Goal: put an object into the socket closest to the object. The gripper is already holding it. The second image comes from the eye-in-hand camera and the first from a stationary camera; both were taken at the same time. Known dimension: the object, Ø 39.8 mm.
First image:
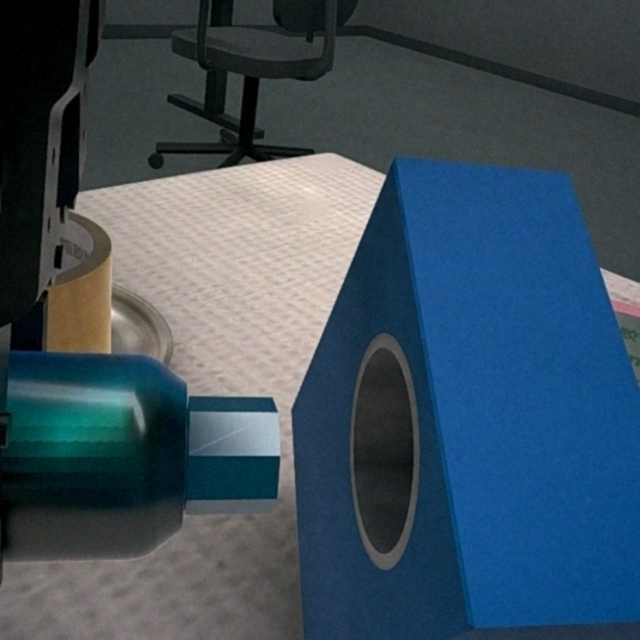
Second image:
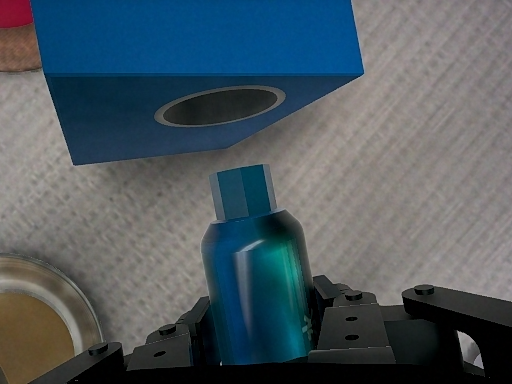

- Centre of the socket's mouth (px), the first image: (379, 448)
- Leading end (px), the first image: (271, 454)
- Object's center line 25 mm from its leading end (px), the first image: (147, 454)
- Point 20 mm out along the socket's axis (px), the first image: (288, 447)
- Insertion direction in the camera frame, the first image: [0.98, 0.05, 0.21]
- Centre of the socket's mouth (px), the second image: (221, 109)
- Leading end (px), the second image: (239, 169)
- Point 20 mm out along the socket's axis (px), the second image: (231, 161)
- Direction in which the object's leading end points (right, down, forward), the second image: [-0.18, -0.98, -0.01]
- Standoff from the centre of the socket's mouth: 23.7 mm
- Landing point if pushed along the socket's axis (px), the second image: (227, 108)
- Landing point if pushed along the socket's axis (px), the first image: (382, 455)
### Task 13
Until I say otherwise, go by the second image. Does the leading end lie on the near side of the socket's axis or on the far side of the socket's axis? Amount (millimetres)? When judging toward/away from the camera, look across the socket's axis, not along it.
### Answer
Near side, 0.2 mm
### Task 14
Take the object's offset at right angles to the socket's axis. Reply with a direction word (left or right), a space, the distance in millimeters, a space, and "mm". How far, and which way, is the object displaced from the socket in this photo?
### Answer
right 2.4 mm
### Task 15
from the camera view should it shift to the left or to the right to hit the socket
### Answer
to the left
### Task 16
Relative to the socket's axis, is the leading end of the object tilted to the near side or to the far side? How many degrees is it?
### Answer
Near side, 1°
